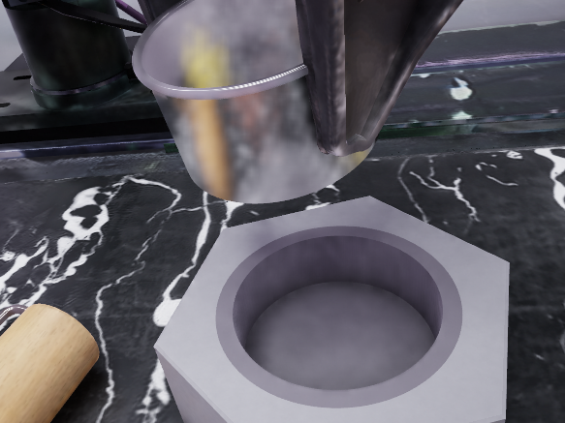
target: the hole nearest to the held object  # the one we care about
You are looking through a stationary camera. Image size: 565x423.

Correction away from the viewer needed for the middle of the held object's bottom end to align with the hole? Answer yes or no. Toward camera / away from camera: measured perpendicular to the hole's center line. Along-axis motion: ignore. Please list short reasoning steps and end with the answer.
Lower end at (279,134), hole at (334,302)
Gap along the axis ≈ 39.4 mm
Pushed straight in, it lands at (293,238)
Its miss has a component of 67.5 px away from the viewer
Scale that way ≈ 2.22 px/mm
Offset = 67.5 / 2.22 = 30.4 mm
So: no
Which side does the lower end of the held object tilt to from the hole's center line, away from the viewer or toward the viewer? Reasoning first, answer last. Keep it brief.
If it were straight, the held object would be seen about 61° from end-on
It's seen about 55° from end-on
Its upper end leans 61 - 55 = 6° toward the viewer, so its lower end points away from the viewer
So: away
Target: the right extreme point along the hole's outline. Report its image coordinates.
(439,292)
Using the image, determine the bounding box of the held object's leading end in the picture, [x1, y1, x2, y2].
[185, 77, 380, 203]
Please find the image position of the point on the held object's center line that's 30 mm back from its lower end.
(253,38)
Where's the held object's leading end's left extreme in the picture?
(185,154)
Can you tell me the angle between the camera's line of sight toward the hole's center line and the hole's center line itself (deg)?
43°
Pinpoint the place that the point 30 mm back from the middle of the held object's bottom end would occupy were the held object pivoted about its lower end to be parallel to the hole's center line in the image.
(266,30)
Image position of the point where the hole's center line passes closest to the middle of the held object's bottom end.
(325,190)
